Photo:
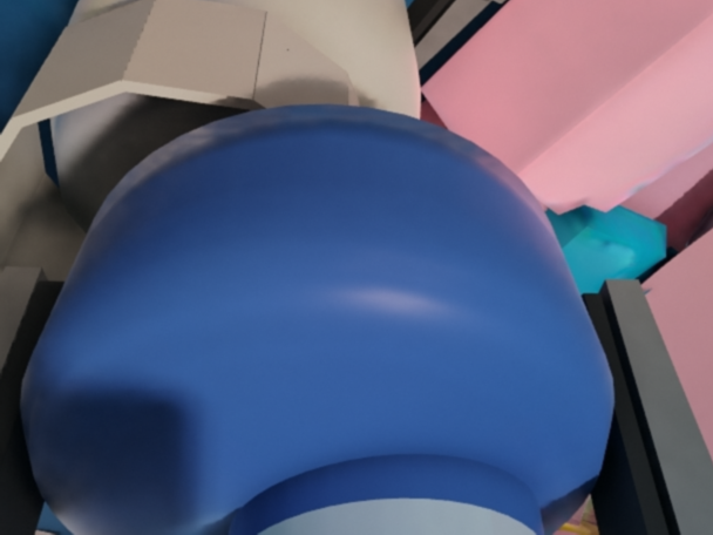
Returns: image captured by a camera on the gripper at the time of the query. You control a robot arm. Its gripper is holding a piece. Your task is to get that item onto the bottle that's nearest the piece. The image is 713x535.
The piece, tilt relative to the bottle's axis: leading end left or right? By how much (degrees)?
right, 0.5°
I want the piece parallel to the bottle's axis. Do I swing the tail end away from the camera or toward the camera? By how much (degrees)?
away, 2.4°
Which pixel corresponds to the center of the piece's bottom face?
(326, 311)
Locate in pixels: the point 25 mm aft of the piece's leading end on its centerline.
(325, 490)
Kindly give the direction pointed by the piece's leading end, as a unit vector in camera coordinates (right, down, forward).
[-0.05, -0.67, 0.74]
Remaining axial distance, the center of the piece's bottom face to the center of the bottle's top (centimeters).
0.90 cm
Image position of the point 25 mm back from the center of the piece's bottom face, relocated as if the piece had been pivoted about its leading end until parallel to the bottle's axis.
(326, 495)
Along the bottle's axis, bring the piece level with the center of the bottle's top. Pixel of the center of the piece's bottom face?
(327, 261)
